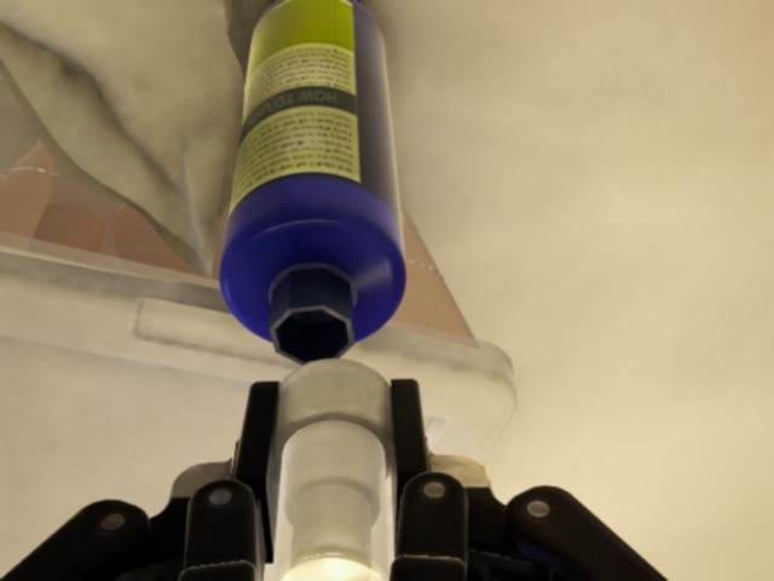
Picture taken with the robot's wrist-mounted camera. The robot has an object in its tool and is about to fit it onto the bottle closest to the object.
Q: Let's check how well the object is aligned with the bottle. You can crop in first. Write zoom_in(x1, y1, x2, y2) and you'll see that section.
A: zoom_in(160, 151, 590, 581)
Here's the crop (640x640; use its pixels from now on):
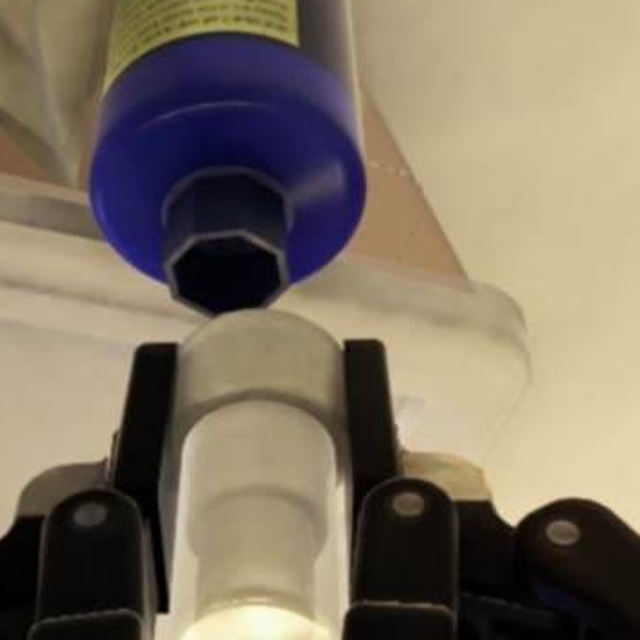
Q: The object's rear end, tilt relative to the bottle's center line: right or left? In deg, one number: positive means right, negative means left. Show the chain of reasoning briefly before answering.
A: Leading end at (260, 376)
30 mm back along its center line: (257, 524)
If it were straight, that would be at (262, 541)
The difference has a component of 5.6 px left
At about 7.23 px/mm, that's 5.6 / 7.23 = 0.8 mm
Its rear end leans asin(0.8 / 30) = 2° that way, so its leading end points right
=> -2
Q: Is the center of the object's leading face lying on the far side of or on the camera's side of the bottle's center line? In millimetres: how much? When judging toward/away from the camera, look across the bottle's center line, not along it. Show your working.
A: Leading end at (260, 376), bottle at (227, 275)
Gap along the axis ≈ 24.5 mm
Pushed straight on, it lands at (259, 266)
Its miss has a component of 9.2 px towards the camera
Scale that way ≈ 4.18 px/mm
Offset = 9.2 / 4.18 = 2.2 mm
=> 2.2 mm to the camera's side
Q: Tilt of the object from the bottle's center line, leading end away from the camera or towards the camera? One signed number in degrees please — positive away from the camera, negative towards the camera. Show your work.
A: If it were straight, the object would be seen about 49° from end-on
It's seen about 42° from end-on
Its rear end leans 49 - 42 = 7° towards the camera, so its leading end points away from the camera
=> 7
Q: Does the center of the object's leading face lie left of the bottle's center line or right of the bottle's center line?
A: right
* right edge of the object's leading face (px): (349, 377)
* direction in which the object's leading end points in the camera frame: [-0.03, -0.57, 0.82]
